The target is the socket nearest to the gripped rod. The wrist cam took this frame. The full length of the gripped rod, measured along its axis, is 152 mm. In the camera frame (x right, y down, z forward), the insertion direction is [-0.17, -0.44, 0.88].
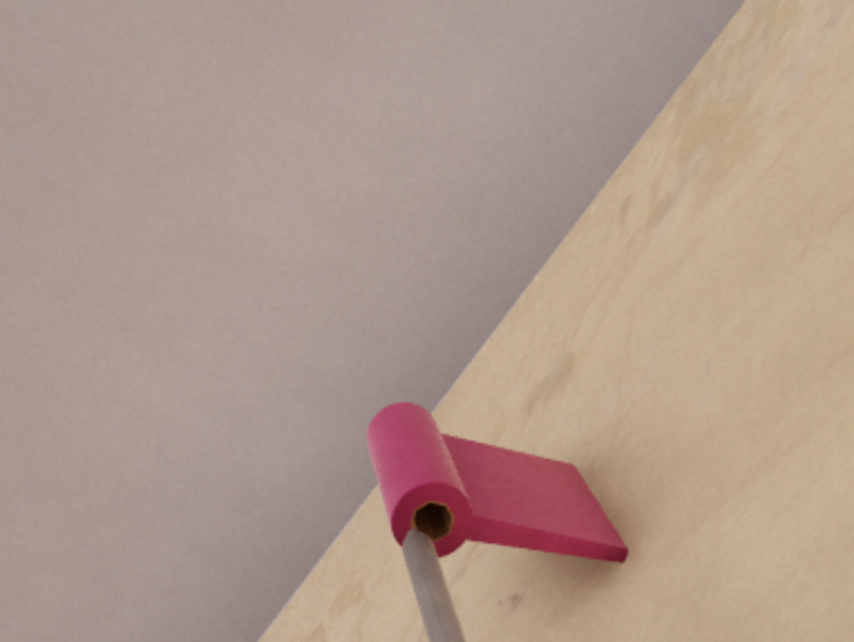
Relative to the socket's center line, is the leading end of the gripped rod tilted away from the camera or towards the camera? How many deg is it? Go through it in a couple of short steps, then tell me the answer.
Leading end at (412, 532)
30 mm back along its center line: (437, 608)
If it were straight, that would be at (433, 597)
The difference has a component of 11.8 px away from the camera
At about 4.72 px/mm, that's 11.8 / 4.72 = 2.5 mm
Its back end leans asin(2.5 / 30) = 5° that way, so its leading end points towards the camera
Answer: 5° towards
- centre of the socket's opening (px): (432, 521)
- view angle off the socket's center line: 25°
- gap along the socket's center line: 3.2 mm
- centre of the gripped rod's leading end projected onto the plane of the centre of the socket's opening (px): (410, 525)
